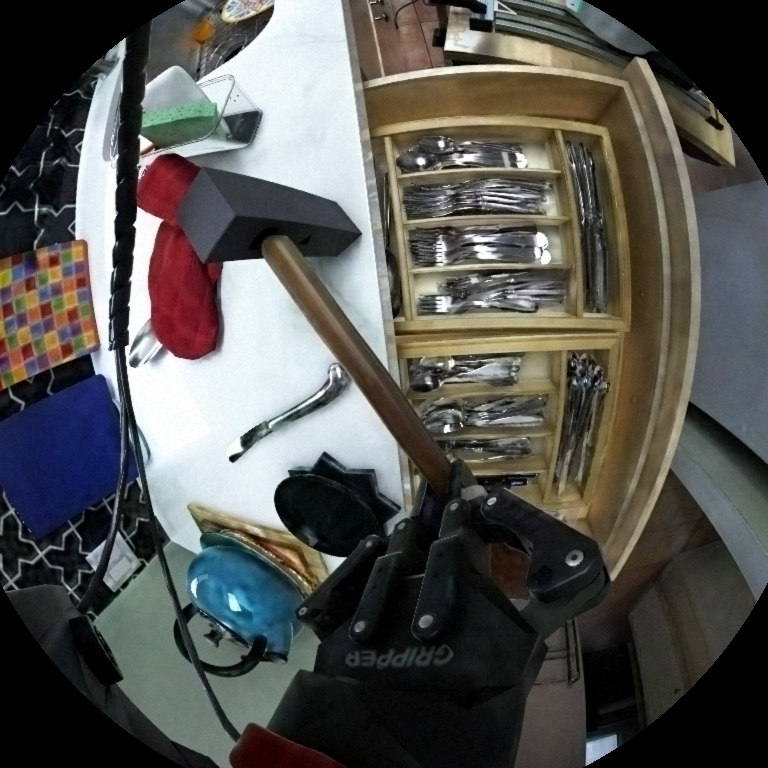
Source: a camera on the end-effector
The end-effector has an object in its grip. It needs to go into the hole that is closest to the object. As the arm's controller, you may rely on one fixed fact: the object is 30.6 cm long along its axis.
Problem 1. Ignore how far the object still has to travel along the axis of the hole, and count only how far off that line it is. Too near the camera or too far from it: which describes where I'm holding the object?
Too far from it.
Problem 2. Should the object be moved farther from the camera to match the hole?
No
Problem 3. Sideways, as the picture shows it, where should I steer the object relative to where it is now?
Further left
